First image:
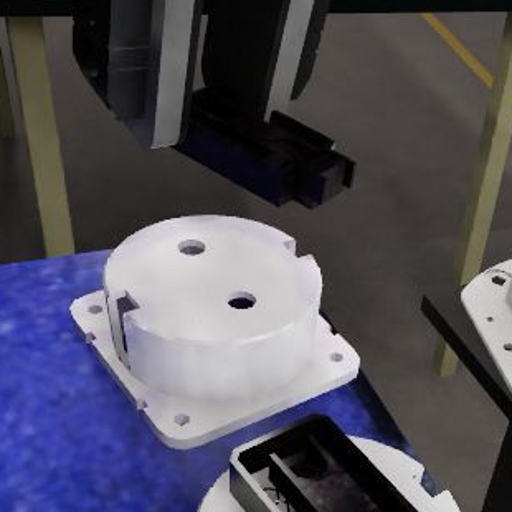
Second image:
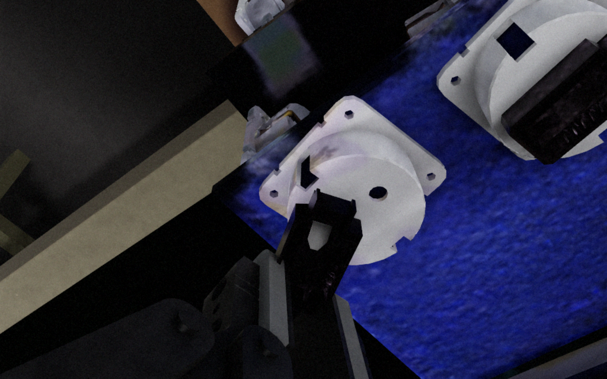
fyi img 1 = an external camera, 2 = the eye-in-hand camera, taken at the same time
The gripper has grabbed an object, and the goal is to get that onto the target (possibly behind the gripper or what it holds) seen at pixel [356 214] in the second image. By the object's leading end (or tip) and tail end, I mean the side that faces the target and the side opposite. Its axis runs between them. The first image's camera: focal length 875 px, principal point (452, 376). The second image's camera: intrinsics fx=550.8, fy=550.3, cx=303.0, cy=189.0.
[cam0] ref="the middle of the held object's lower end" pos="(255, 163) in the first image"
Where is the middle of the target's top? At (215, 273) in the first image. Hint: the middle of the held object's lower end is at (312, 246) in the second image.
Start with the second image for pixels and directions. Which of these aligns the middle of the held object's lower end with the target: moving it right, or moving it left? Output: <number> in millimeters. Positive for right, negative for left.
13.1
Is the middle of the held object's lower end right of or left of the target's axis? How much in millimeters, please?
Left, 13.1 mm
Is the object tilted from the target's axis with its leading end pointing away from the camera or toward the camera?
Away
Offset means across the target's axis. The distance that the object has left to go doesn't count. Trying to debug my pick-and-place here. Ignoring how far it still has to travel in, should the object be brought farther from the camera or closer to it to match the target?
Farther
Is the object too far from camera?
No
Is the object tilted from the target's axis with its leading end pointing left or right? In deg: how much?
Right, 1 degree
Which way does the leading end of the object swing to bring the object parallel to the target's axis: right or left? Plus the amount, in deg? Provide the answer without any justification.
Left, 1 degree
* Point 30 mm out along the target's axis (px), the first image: (214, 134)
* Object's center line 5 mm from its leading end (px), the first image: (258, 140)
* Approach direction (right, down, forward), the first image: [-0.17, 0.72, 0.67]
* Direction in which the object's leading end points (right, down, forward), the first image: [-0.25, 0.72, 0.65]
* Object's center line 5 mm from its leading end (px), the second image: (312, 258)
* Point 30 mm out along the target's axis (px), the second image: (366, 285)
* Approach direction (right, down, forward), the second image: [-0.01, -0.56, 0.83]
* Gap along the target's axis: 18.0 mm
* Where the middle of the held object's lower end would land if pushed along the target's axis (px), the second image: (311, 207)
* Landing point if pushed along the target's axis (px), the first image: (254, 240)
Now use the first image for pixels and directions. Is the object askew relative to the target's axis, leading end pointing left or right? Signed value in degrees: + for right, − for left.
-4
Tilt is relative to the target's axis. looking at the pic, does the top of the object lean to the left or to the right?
right
